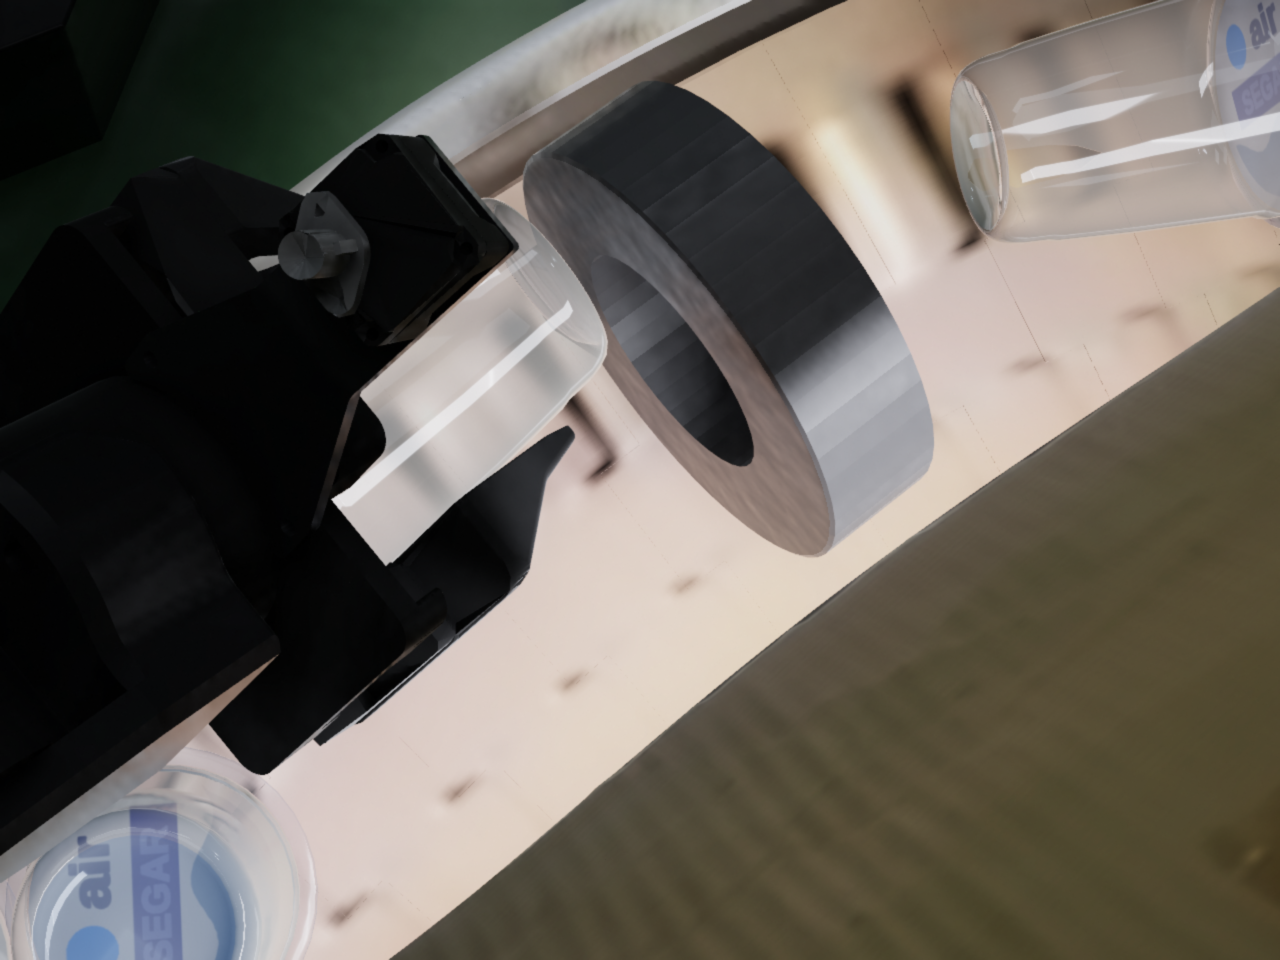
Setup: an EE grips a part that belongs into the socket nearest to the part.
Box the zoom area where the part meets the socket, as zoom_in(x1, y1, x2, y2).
zoom_in(210, 0, 910, 700)
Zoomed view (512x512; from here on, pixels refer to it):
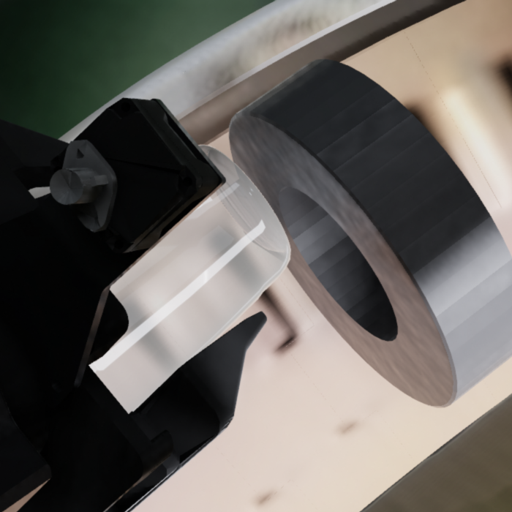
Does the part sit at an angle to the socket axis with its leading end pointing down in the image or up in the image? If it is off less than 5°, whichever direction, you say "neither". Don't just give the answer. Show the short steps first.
Leading end at (247, 201)
50 mm back along its center line: (124, 296)
If it were straight, that would be at (121, 291)
The difference has a component of 5.5 px down in the image
At about 3.22 px/mm, that's 5.5 / 3.22 = 1.7 mm
Its tail end leans asin(1.7 / 50) = 2° that way, so its leading end points up in the image
=> neither
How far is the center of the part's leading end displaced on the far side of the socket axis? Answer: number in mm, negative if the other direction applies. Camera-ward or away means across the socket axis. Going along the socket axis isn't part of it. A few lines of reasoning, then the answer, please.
Leading end at (247, 201), socket at (337, 265)
Gap along the axis ≈ 5.8 mm
Pushed straight in, it lands at (261, 191)
Its miss has a component of 17.5 px away from the camera
Scale that way ≈ 0.83 px/mm
Offset = 17.5 / 0.83 = 21.1 mm
=> 21.1
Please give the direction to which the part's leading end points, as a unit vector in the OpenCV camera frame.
[0.76, -0.62, 0.20]
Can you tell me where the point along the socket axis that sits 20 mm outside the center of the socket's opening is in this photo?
(286, 302)
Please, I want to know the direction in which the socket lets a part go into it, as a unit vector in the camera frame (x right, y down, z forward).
[0.78, -0.59, 0.22]
